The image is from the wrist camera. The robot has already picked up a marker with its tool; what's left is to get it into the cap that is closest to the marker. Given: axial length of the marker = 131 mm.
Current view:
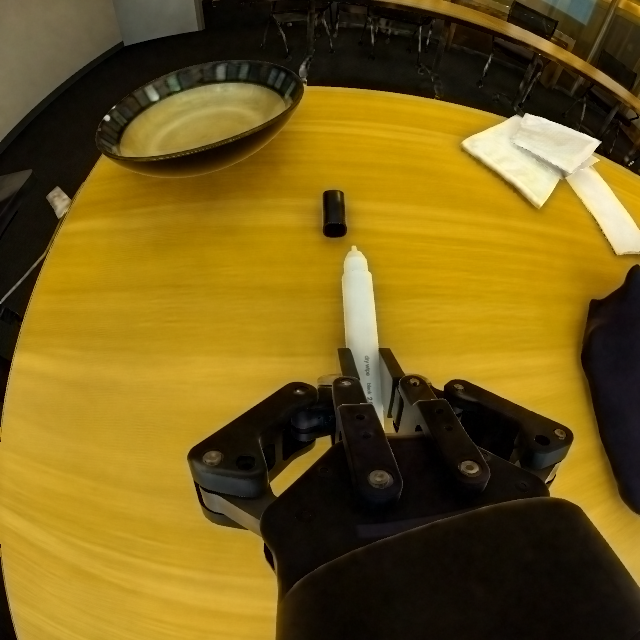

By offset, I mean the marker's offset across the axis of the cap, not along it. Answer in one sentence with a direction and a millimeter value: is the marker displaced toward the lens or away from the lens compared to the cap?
It is displaced 11.7 mm toward the lens.

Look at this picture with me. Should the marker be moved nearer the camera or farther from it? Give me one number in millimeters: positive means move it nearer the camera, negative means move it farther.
-11.7 mm

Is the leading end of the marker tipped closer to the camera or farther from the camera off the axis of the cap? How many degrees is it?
Farther, 1 degree

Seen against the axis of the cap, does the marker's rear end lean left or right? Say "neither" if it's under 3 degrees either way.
neither

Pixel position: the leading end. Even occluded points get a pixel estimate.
(353, 246)

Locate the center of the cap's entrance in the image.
(334, 230)

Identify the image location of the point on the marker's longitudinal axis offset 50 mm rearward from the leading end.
(359, 314)

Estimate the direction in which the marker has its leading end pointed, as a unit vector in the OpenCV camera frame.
[-0.02, -0.90, 0.43]

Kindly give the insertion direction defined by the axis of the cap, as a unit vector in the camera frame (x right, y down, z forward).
[-0.01, -0.91, 0.41]

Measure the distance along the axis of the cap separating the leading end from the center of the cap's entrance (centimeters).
2.49 cm

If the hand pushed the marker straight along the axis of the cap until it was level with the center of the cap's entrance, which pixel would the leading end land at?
(351, 218)

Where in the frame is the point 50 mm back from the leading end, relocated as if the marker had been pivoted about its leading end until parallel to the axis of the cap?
(358, 315)

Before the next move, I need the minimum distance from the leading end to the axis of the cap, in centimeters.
1.69 cm
